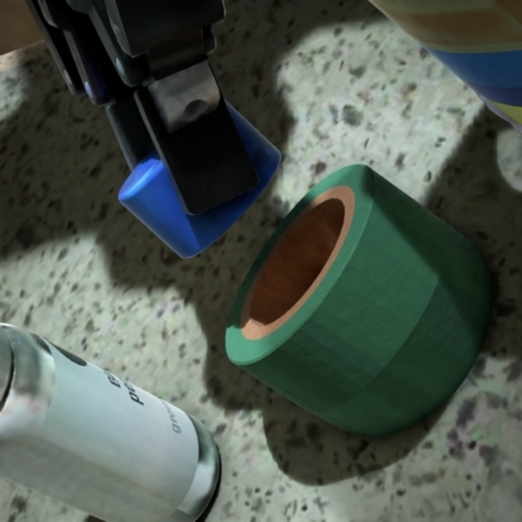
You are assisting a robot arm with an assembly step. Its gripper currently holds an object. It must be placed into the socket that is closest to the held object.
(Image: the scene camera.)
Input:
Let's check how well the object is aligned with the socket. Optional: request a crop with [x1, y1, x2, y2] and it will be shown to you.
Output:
[120, 100, 420, 400]
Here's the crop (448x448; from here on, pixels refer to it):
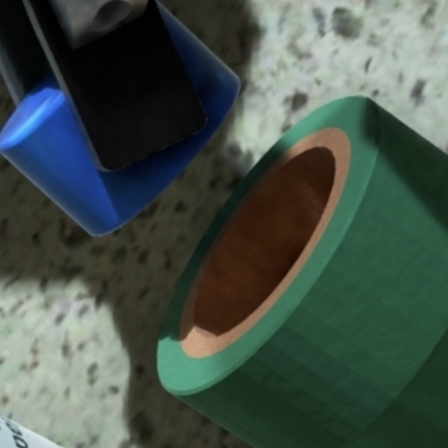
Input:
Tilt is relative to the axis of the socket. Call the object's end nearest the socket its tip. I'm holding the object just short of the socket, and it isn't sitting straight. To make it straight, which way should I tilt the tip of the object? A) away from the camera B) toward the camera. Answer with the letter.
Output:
A
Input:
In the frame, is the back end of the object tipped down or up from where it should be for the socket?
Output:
up
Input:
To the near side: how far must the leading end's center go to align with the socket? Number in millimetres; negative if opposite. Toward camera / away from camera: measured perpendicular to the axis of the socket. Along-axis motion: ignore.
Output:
16.0
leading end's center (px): (168,159)
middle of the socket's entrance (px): (263,241)
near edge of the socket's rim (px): (295,263)
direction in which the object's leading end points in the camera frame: [0.72, 0.66, 0.23]
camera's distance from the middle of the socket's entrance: 45.4 cm
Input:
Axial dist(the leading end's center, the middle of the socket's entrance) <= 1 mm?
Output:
no
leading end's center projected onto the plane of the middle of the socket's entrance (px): (249,214)
